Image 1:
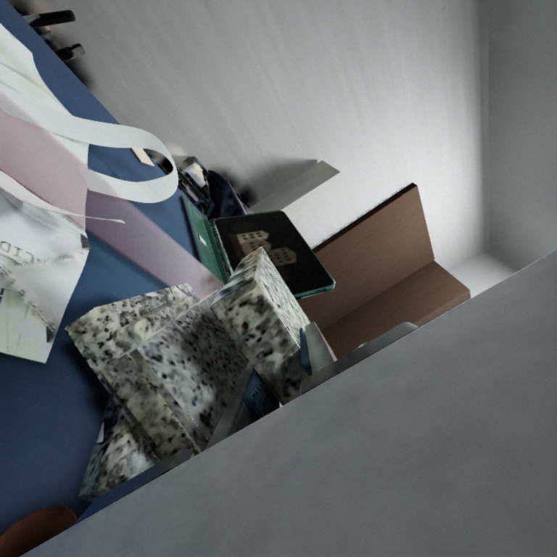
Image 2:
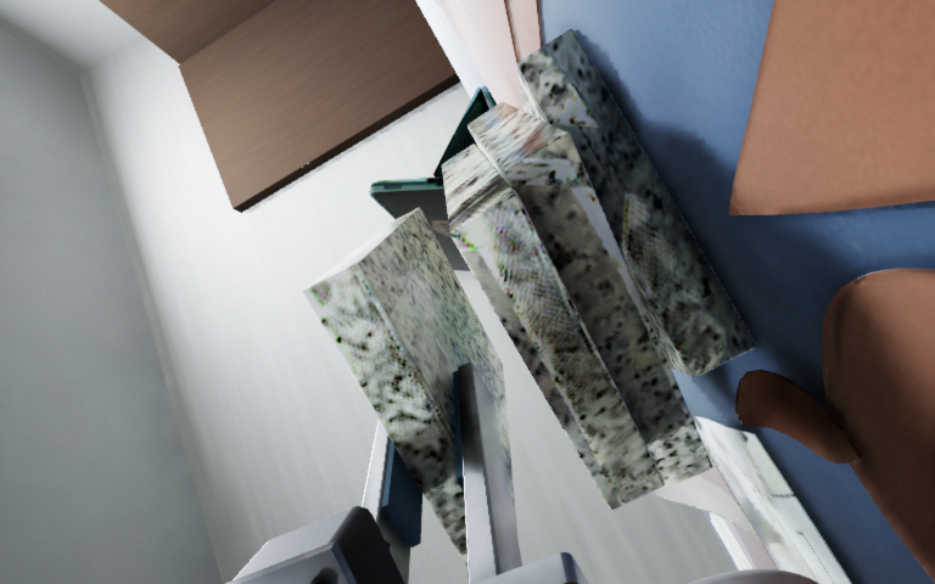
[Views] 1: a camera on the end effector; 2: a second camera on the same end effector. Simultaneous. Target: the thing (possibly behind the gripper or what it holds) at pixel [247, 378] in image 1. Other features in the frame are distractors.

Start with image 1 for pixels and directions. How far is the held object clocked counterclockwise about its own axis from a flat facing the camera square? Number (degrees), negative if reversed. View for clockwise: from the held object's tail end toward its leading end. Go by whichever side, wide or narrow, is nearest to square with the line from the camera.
23
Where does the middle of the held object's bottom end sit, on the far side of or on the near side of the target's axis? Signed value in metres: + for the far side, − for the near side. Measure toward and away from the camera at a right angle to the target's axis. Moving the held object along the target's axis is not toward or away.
0.005
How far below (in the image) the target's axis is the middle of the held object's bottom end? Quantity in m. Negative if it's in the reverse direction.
-0.008
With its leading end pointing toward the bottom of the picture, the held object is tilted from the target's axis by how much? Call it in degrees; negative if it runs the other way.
-1
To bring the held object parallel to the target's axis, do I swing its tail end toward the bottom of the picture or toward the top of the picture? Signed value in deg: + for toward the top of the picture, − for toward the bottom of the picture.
1
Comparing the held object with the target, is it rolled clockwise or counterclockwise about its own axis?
counterclockwise
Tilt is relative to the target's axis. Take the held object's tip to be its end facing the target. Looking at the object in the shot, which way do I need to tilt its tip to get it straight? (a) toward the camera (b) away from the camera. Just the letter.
b
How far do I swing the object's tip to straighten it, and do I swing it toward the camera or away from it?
4°, away from the camera
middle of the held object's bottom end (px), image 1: [278, 343]
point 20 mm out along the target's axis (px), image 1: [272, 362]
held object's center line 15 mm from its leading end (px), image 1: [297, 331]
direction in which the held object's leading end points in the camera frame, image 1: [-0.85, 0.53, 0.07]
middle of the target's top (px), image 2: [508, 302]
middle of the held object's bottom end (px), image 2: [457, 336]
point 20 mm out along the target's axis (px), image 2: [468, 323]
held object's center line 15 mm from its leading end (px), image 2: [429, 349]
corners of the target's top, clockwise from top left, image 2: [440, 164], [536, 336], [612, 513], [444, 227]
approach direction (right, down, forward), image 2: [0.87, -0.47, -0.13]
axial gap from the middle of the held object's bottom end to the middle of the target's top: 0.029 m
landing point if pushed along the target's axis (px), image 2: [512, 307]
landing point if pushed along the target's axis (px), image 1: [243, 365]
